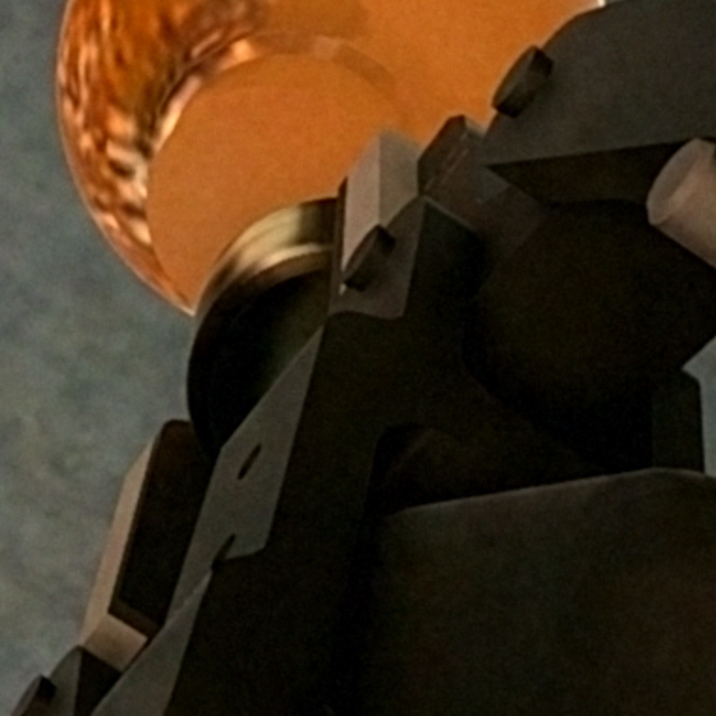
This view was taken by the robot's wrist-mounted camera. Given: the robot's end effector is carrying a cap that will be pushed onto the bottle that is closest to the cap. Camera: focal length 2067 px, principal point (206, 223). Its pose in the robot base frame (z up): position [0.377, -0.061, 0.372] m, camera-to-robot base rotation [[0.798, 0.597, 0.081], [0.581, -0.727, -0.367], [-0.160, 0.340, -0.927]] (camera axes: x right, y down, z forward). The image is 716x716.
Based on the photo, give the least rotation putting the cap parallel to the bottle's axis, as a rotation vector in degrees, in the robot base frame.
[4, -6, 0]
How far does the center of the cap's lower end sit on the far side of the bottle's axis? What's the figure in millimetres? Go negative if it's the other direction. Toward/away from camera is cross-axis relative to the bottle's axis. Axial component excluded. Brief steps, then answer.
Leading end at (345, 337), bottle at (274, 216)
Gap along the axis ≈ 2.4 mm
Pushed straight on, it lands at (348, 328)
Its miss has a component of 85.1 px to the far side
Scale that way ≈ 9.42 px/mm
Offset = 85.1 / 9.42 = 9.0 mm
Answer: 9.0
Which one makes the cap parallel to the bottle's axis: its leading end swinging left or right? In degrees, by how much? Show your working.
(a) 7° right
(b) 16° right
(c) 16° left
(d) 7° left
Leading end at (345, 337)
10 mm back along its center line: (348, 379)
If it were straight, that would be at (335, 379)
The difference has a component of 12.8 px right
At about 10.75 px/mm, that's 12.8 / 10.75 = 1.2 mm
Its back end leans asin(1.2 / 10) = 7° that way, so its leading end points left
Answer: a
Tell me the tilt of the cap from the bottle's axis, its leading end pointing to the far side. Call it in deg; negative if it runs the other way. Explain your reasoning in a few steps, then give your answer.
Leading end at (345, 337)
10 mm back along its center line: (348, 379)
If it were straight, that would be at (335, 379)
The difference has a component of 3.7 px to the near side
At about 9.74 px/mm, that's 3.7 / 9.74 = 0.4 mm
Its back end leans asin(0.4 / 10) = 2° that way, so its leading end points to the far side
Answer: 2
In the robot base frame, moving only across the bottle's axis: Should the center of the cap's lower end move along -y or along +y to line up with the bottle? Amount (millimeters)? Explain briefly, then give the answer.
Move right ≈ -10.2 mm, along [0.93, 0.36, 0.00]
Move to the far side ≈ -9.0 mm, along [0.36, -0.93, 0.00]
y: -10.2 × 0.36 + -9.0 × -0.93 = 4.7 mm
Answer: +y, 4.7 mm
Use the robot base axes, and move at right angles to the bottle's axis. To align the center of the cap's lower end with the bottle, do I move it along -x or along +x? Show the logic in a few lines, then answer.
Move right ≈ -10.2 mm, along [0.93, 0.36, 0.00]
Move to the far side ≈ -9.0 mm, along [0.36, -0.93, 0.00]
x: -10.2 × 0.93 + -9.0 × 0.36 = -12.7 mm
Answer: -x
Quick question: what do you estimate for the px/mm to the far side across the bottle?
9.6
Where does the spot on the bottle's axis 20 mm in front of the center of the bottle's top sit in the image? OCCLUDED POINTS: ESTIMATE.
(244, 292)
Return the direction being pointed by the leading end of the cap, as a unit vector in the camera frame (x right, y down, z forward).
[0.04, -0.34, 0.94]
